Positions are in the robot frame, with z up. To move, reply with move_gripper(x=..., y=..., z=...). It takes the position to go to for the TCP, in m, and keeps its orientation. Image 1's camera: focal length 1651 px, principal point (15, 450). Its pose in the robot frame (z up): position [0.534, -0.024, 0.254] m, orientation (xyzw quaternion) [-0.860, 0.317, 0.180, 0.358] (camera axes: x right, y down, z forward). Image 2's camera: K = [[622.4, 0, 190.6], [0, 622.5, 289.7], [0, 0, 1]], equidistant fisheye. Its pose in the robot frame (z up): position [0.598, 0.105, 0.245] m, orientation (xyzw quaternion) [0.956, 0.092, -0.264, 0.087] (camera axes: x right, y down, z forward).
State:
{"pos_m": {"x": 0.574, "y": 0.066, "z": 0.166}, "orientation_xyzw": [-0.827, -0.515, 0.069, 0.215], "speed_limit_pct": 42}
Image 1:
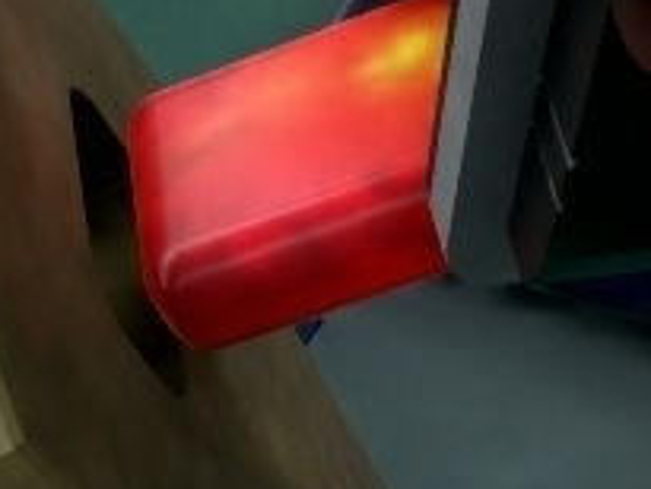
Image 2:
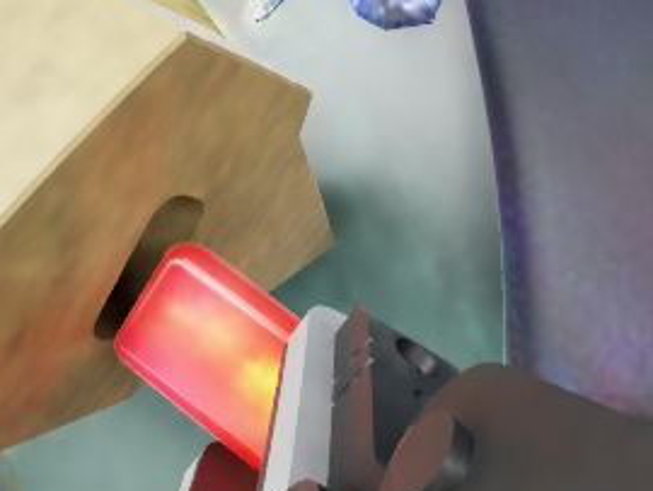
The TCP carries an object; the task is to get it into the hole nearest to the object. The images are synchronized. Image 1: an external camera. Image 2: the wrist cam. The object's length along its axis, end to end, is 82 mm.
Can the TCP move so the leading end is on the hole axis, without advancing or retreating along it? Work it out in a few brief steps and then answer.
Now at {"x": 0.574, "y": 0.066, "z": 0.166}
Move by {"x": 0.001, "y": 0.002, "z": -0.002}
x: 0.574 + 0.001 = 0.575
y: 0.066 + 0.002 = 0.068
z: 0.166 - 0.002 = 0.164
So: move_gripper(x=0.575, y=0.068, z=0.164)
